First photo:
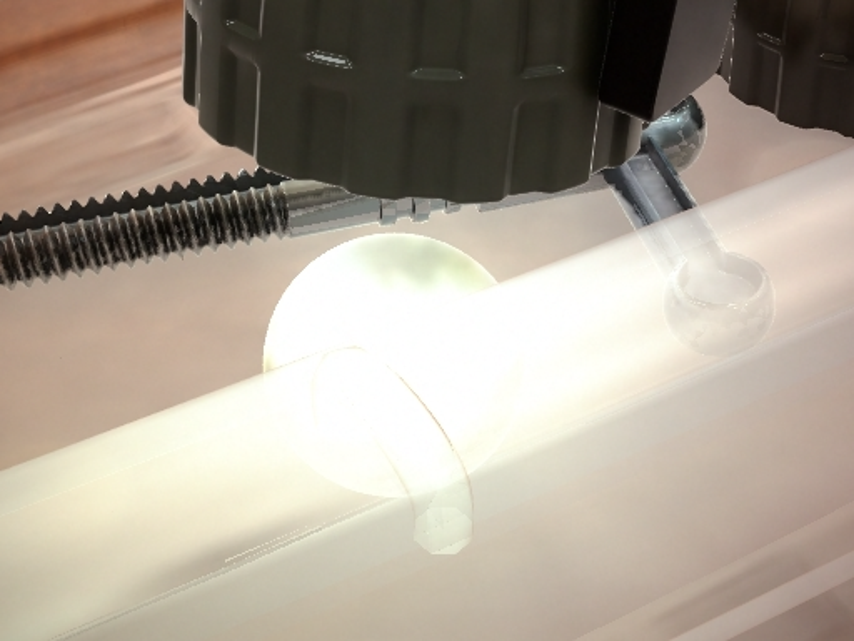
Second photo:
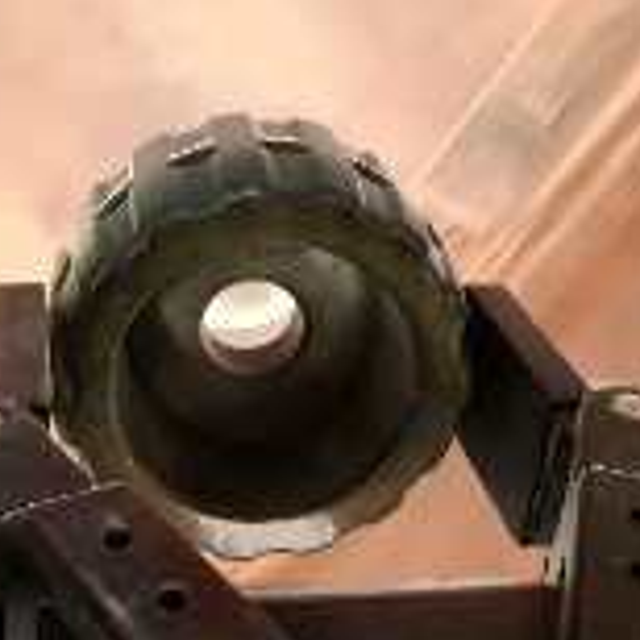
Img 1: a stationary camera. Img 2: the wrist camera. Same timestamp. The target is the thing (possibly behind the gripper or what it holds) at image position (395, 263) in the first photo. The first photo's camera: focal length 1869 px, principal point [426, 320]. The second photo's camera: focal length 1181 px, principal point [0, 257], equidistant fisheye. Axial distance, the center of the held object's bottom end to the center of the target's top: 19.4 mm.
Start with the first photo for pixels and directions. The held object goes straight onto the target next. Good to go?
Not yet. Tilt the held object's rear end 4° left and 10° to the near side, pivoting on its leading end. Shift the held object 2.7 mm left and 9.3 mm to the near side. Then push it straight on.
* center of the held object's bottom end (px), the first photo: [416, 102]
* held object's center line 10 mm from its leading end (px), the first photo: [422, 30]
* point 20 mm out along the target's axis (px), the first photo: [395, 140]
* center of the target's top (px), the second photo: [243, 283]
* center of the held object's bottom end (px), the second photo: [246, 301]
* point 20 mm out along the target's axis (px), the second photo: [256, 352]
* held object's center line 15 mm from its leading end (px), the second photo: [255, 343]
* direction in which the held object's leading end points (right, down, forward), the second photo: [0.10, -0.37, 0.93]
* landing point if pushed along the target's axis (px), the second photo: [233, 236]
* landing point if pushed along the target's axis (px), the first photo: [415, 221]
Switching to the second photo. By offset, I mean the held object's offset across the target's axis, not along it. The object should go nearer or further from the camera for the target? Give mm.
Further, 9.7 mm.
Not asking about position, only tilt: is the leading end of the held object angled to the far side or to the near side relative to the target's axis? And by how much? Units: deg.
11° to the far side
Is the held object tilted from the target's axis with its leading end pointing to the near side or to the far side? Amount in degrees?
11° to the far side
